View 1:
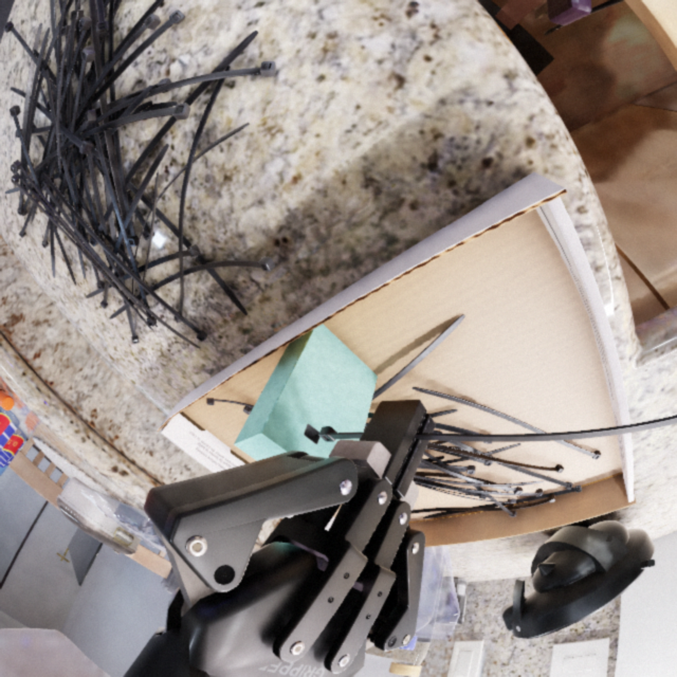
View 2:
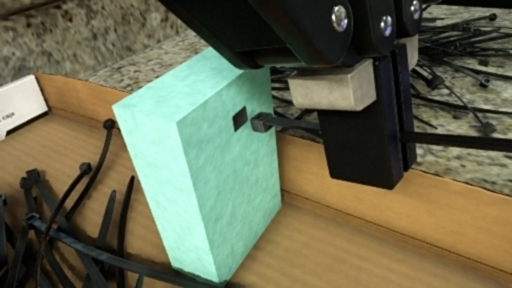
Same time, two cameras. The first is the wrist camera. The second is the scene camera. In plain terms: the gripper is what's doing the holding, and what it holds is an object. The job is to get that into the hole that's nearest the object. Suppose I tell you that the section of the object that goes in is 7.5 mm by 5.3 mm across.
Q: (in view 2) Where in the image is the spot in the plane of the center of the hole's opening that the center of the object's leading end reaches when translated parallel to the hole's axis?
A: (237, 116)
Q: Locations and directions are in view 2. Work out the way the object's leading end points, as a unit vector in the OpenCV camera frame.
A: [-0.73, -0.14, 0.67]
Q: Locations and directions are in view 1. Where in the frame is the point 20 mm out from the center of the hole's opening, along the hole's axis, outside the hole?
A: (338, 424)
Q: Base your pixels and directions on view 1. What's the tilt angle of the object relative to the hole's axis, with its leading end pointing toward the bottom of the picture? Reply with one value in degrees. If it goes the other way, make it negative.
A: -13.8
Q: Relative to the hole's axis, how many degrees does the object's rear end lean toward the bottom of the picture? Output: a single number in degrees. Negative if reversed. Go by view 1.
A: 13.8
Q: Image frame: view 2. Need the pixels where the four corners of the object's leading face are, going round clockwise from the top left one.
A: (247, 119), (259, 110), (262, 122), (251, 131)
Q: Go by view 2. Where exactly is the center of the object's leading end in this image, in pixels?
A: (255, 120)
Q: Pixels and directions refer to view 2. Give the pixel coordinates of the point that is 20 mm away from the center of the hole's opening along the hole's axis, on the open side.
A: (284, 129)
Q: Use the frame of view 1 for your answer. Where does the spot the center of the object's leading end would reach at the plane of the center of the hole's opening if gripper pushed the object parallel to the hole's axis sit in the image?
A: (313, 437)
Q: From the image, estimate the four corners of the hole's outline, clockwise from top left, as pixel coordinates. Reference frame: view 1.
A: (308, 423), (320, 433), (316, 444), (304, 434)
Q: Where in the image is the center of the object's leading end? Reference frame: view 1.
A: (323, 434)
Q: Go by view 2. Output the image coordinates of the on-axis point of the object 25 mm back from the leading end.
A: (308, 128)
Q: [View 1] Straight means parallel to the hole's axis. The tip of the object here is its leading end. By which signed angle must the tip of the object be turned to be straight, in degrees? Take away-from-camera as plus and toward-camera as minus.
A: -2.9°
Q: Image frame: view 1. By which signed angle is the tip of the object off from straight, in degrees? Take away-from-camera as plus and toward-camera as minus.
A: +2.9°
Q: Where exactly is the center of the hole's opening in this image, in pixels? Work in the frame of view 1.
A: (312, 434)
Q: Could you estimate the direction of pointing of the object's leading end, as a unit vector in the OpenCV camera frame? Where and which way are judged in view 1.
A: [-0.71, 0.19, 0.68]
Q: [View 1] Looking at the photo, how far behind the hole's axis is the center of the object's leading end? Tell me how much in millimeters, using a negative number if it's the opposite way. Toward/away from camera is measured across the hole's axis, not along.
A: 0
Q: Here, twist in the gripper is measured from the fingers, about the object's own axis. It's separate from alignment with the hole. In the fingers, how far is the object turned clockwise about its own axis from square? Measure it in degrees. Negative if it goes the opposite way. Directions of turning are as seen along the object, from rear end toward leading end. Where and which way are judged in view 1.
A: -4.9
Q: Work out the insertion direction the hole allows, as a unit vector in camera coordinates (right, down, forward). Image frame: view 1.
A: [-0.68, 0.42, 0.60]
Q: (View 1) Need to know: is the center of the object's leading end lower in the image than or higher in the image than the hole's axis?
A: Lower
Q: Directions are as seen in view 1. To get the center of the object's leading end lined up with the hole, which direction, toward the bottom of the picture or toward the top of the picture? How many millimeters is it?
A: 2 mm up
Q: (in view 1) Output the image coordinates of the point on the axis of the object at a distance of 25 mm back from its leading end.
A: (360, 434)
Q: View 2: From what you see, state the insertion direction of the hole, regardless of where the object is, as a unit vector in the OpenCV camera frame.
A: [-0.85, -0.23, 0.47]
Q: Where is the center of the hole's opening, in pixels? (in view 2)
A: (240, 118)
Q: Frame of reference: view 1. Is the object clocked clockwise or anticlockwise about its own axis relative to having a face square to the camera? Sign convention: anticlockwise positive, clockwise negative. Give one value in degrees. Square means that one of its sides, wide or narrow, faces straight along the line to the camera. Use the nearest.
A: -32.6
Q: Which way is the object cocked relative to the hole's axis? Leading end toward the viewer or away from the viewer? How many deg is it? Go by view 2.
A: 13.6° away
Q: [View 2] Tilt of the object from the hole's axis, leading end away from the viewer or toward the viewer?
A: Away
